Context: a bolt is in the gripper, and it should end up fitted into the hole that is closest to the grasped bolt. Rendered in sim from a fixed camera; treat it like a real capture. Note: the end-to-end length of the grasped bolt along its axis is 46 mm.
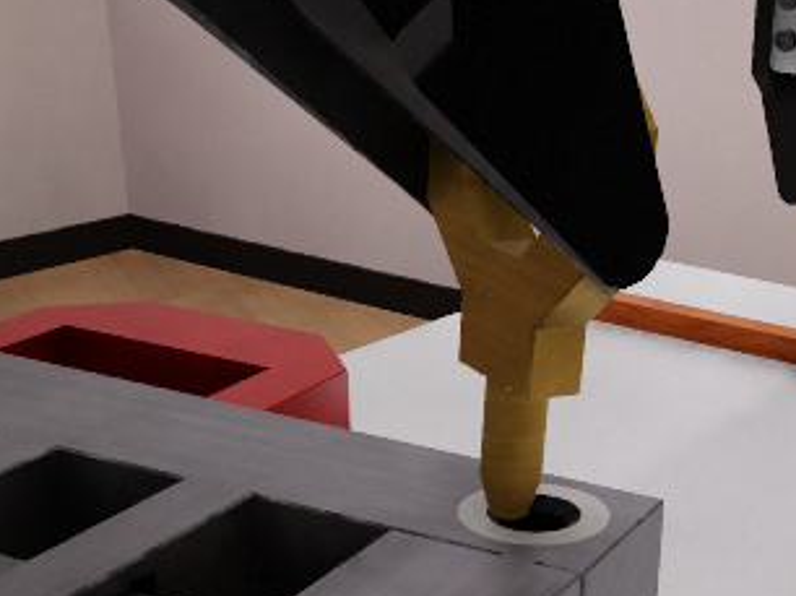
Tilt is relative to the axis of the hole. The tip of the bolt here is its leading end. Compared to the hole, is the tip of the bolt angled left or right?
Left.

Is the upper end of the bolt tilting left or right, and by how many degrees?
Right, 3 degrees

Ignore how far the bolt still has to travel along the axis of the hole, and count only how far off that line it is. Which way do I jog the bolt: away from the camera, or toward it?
away

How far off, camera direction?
2 mm too close to the camera.

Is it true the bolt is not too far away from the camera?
Yes

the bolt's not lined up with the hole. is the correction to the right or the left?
to the right

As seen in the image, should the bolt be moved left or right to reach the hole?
Right

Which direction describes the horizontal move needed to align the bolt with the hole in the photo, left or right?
Right
